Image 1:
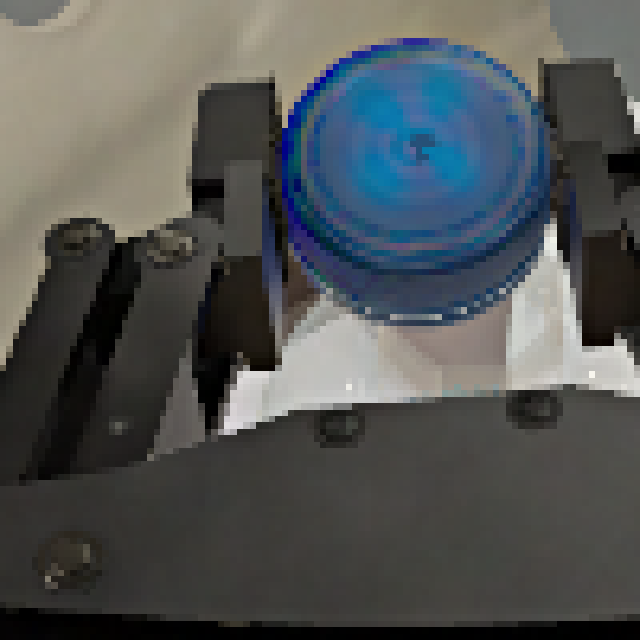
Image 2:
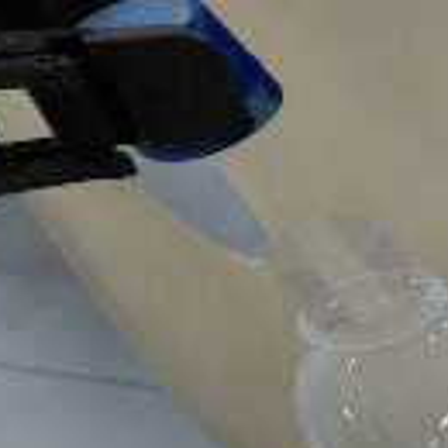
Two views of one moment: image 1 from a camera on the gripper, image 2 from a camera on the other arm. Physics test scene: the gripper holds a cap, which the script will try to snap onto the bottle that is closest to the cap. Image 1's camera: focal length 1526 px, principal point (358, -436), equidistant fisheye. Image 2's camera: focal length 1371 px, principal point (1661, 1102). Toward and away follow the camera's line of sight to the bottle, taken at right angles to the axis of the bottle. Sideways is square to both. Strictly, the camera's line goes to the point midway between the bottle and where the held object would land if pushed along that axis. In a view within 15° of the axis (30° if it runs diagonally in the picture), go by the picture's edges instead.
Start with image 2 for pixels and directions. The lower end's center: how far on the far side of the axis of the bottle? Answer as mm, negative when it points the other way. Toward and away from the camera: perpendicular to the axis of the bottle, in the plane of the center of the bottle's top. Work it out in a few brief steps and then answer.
Image 2: lower end at (211, 119), bottle at (320, 240)
Image 1: lower end at (418, 213), bottle at (470, 294)
Let g be the gap along the axis, d the offset away from image 2's camera, and s the offset to the right in image 2
s ≈ -2.0 mm
In image 2 it looks 23.9 mm out along the axis: 0.93 g + 0.36 d = 23.9
In image 1 it looks -6.4 mm across the axis (right is positive): -1.0 d - 0.04 s = -6.4
Solving: g = 23.2 mm, d = 6.5 mm
Final answer: 6.5
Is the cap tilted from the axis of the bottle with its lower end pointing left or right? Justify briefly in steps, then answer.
Lower end at (211, 119)
10 mm back along its center line: (162, 68)
If it were straight, that would be at (168, 66)
The difference has a component of 7.1 px left
At about 5.52 px/mm, that's 7.1 / 5.52 = 1.3 mm
Its upper end leans asin(1.3 / 10) = 7° that way, so its lower end points right
Final answer: Right
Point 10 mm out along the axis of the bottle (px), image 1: (471, 255)
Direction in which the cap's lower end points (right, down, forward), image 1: [0.05, 0.77, 0.63]
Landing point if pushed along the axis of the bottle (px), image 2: (301, 232)
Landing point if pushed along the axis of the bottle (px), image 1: (420, 307)
